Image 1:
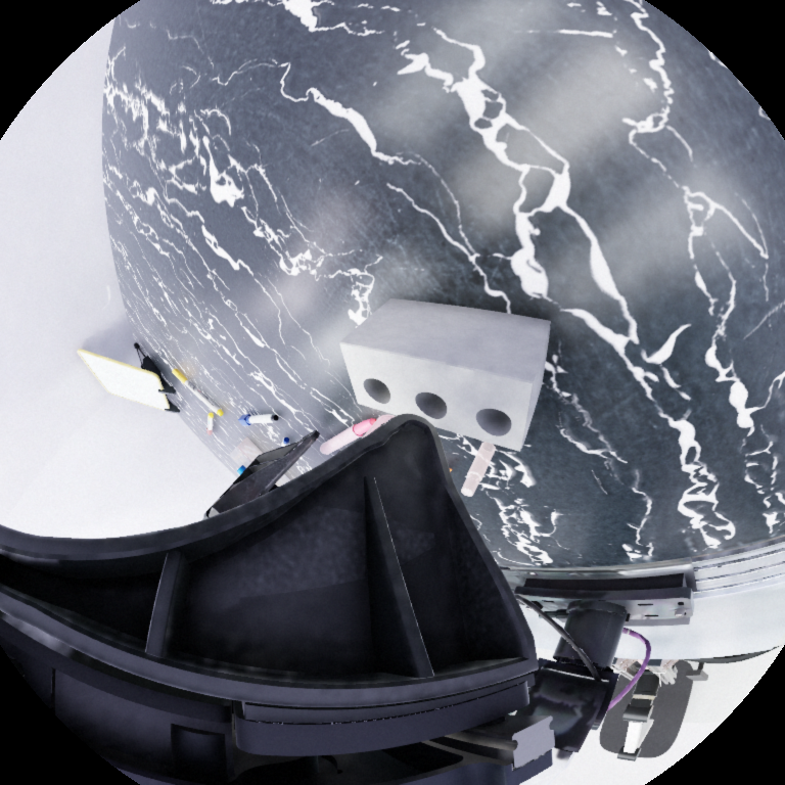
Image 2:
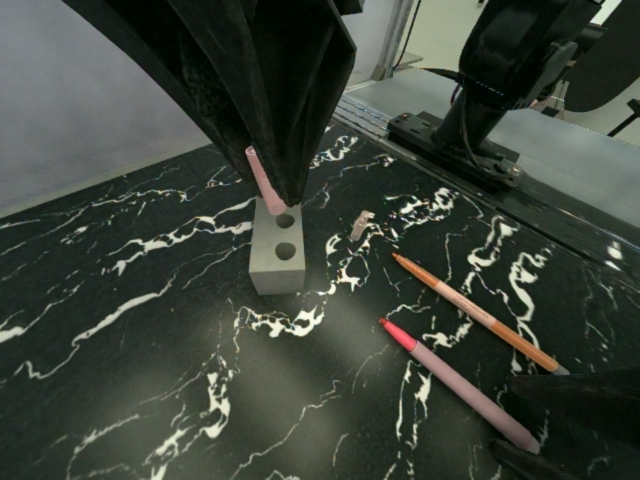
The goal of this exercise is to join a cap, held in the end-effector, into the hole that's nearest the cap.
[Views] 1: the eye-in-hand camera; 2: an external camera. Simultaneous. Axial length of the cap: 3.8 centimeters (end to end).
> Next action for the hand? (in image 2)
Tilt the cap's back end 11 degrees right and 9 degrees towards the camera, pivoting on its leading end. Shift the cap 5 mm right and 6 mm away from the camera. Then slide it straight in.
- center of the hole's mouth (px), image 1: [431, 405]
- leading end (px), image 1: [391, 427]
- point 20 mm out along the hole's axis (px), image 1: [407, 440]
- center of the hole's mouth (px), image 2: [285, 220]
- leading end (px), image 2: [277, 209]
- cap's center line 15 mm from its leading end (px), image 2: [270, 189]
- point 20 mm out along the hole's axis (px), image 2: [284, 201]
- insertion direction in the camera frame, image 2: [-0.12, 0.56, 0.82]
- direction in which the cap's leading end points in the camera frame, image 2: [0.09, 0.66, 0.75]
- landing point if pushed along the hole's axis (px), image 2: [279, 227]
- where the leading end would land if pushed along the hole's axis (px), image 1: [416, 393]
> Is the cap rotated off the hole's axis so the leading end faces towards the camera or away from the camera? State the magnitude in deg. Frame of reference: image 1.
14 degrees away
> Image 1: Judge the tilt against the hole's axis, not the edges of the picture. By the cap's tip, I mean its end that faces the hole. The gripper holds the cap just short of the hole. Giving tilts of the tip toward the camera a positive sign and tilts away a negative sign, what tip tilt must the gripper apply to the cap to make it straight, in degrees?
+14°
